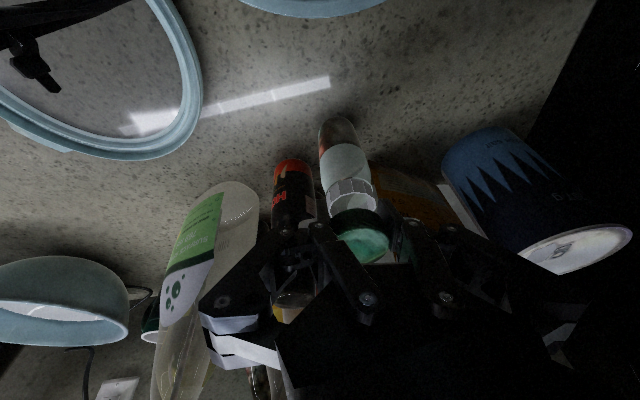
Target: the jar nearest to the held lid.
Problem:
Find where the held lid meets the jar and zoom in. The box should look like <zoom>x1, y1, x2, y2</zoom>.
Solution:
<zoom>290, 160, 400, 270</zoom>
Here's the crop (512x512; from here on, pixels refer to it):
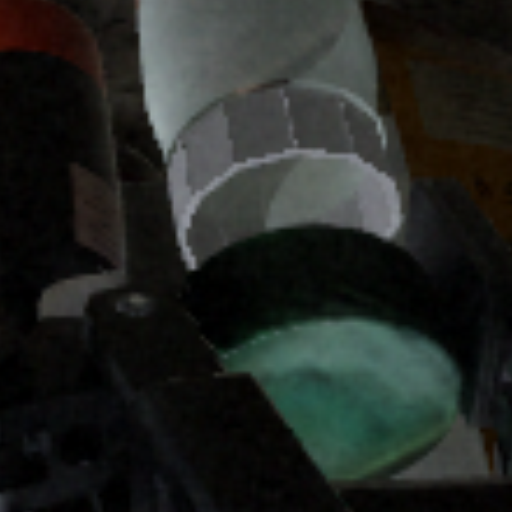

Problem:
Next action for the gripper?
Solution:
Swing the held lid's tail end 7° away from the viewer, pivoting on its leading end. Move the held lid 2 mm to the right and 2 mm toward the viewer. Then slide it straight on.

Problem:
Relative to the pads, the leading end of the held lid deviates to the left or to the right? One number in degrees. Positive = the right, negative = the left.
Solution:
0
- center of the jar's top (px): [289, 228]
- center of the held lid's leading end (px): [298, 324]
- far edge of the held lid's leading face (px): [316, 408]
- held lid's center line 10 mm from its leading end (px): [309, 376]
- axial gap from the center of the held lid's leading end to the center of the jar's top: 17 mm
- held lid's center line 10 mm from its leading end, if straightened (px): [310, 381]
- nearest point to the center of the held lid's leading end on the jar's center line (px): [308, 316]
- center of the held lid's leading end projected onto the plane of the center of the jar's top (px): [280, 236]
